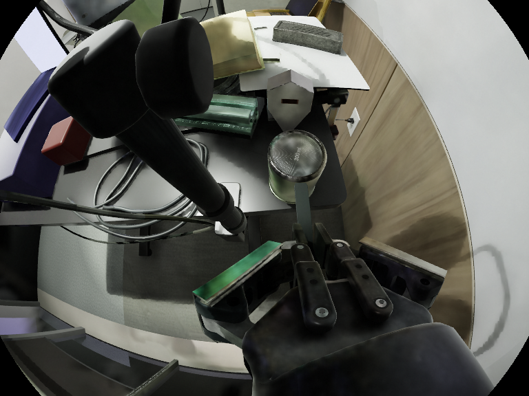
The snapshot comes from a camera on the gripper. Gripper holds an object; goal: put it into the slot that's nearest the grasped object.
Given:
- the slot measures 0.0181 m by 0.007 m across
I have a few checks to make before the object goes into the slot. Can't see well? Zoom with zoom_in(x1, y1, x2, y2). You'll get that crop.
zoom_in(210, 50, 400, 240)
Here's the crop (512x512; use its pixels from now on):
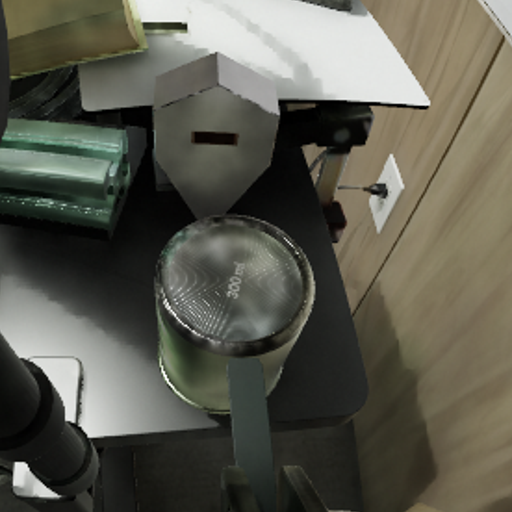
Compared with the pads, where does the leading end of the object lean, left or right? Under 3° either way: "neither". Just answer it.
neither
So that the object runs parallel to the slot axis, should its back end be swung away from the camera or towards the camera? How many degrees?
Towards, 2°
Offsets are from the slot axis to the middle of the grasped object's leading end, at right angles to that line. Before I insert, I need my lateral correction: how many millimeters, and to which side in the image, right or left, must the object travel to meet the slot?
9.6 mm, left
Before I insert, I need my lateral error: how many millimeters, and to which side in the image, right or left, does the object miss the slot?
9.6 mm, right
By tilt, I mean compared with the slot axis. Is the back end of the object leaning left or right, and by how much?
Right, 5°
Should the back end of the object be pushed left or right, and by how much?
Left, 5°
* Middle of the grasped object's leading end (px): (243,358)
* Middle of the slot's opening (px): (214,138)
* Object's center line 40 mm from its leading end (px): (254,474)
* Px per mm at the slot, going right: 2.3
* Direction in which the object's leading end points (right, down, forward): [-0.03, -0.95, 0.31]
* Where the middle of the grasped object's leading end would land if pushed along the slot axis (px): (236,138)
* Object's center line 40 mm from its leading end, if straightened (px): (243,473)
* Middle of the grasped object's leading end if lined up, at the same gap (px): (215,357)
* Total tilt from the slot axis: 5°
